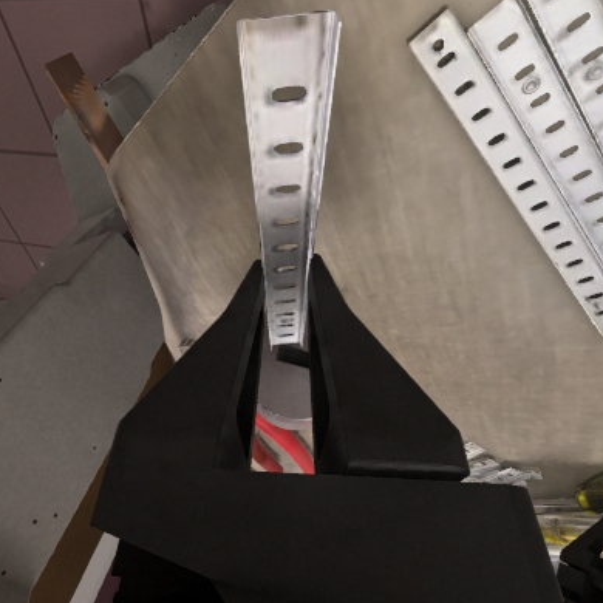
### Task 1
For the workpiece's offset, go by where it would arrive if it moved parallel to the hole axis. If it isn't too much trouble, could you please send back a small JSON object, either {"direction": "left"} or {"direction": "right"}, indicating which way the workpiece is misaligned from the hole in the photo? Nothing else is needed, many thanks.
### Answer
{"direction": "left"}

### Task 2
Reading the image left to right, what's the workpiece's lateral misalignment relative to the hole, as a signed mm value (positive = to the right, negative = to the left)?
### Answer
-7.4 mm

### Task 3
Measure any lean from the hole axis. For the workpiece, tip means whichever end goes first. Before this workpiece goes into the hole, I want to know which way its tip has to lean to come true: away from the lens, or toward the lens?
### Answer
Away from the lens

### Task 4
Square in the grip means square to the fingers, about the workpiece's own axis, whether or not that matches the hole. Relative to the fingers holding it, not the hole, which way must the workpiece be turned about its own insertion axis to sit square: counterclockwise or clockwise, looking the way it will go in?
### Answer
Clockwise

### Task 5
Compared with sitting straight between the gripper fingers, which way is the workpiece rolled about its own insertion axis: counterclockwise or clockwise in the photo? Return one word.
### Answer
counterclockwise

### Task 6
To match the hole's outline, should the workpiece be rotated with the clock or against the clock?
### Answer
with
